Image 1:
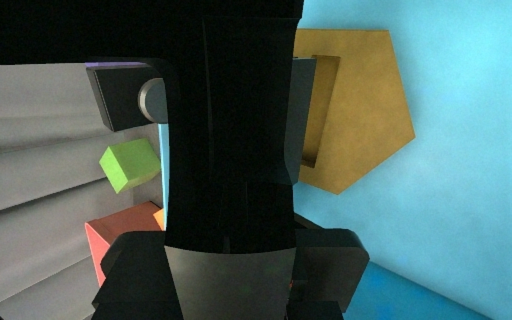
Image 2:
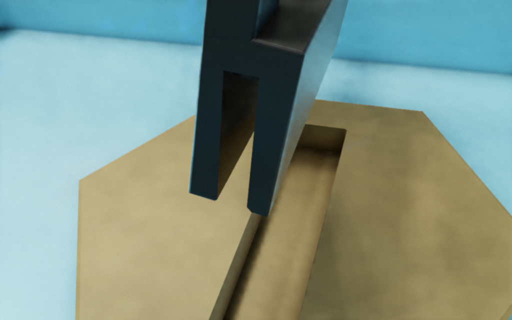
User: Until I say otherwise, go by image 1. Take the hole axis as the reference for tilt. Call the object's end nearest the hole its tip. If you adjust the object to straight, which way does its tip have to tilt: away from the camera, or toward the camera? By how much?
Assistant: Away from the camera, 12 degrees
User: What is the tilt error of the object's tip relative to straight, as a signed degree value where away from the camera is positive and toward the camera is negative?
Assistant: -12°
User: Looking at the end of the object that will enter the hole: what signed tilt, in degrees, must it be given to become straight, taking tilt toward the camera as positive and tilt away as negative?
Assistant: -12°
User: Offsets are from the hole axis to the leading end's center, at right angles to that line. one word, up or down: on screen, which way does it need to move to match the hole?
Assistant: up
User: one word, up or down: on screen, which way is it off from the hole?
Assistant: down
